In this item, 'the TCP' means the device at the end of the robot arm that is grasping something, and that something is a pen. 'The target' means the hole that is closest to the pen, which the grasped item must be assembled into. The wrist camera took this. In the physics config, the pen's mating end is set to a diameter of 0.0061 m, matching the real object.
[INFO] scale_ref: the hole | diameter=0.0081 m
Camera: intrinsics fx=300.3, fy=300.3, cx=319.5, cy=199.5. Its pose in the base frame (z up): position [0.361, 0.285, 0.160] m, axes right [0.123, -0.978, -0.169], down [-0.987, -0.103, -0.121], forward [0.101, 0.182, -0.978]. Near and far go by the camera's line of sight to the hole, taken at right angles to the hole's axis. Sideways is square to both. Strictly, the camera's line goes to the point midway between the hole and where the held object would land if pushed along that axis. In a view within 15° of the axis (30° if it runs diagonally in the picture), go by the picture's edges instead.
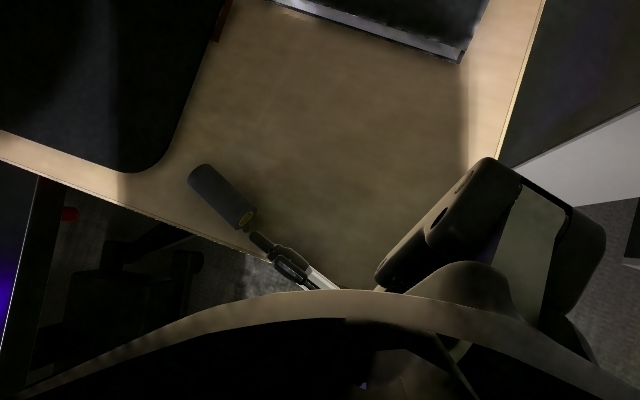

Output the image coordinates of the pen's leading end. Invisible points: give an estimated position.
[251, 234]

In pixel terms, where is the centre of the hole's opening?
[246, 218]

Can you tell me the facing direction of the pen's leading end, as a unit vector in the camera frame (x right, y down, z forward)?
[-0.80, -0.59, 0.08]

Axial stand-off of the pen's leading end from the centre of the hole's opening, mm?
6.8 mm

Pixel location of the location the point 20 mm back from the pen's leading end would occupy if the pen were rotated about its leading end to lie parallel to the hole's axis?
[279, 261]

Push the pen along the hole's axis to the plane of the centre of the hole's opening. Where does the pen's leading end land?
[241, 225]

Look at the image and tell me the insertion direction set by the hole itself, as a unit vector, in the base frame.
[0.56, 0.83, 0.00]

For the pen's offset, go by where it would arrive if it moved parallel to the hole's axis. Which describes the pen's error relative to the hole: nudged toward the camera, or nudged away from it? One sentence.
It's nudged away from the camera.

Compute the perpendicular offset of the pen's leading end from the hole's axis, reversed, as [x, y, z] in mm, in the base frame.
[3.5, -2.4, 1.3]

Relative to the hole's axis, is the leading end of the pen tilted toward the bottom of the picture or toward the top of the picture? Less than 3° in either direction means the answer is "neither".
down

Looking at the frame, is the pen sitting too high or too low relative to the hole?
Too low

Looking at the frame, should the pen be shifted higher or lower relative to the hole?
Higher

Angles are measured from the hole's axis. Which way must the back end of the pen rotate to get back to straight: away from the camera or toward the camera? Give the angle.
Toward the camera, 6°

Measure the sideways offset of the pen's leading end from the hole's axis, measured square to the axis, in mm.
4.5
